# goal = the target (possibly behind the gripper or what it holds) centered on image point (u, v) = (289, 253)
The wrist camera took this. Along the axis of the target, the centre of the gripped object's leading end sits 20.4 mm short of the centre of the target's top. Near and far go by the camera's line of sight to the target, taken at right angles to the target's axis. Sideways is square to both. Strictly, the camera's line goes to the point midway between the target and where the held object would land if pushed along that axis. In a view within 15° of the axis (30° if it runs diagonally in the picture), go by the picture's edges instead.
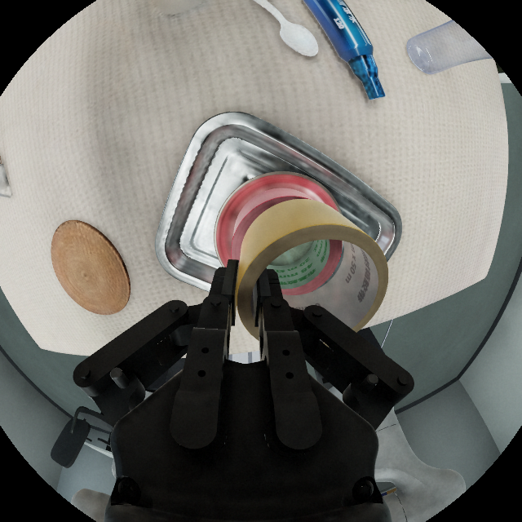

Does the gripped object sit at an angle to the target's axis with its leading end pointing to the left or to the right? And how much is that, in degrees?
right, 1.5 degrees
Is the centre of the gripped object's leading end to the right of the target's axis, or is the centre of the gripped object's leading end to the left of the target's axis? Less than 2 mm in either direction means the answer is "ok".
right
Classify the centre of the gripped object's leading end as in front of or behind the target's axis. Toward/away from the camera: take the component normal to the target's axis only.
in front
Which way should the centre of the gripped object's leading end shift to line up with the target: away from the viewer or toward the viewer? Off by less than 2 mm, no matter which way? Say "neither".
away
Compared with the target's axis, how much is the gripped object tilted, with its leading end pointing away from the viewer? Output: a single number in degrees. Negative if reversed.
-0.4
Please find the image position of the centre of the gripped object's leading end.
(299, 256)
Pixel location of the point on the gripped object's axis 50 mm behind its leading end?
(315, 295)
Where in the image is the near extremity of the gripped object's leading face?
(274, 204)
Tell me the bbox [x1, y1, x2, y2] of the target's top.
[231, 195, 342, 299]
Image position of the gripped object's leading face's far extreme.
(316, 296)
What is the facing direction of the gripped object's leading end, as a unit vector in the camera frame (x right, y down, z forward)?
[-0.04, -0.47, 0.88]
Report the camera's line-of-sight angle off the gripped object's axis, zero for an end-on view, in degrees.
29.8 degrees
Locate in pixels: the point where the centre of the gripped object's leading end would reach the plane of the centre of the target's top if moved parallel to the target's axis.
(293, 246)
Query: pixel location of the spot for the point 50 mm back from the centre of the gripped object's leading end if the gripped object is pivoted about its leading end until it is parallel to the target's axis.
(317, 294)
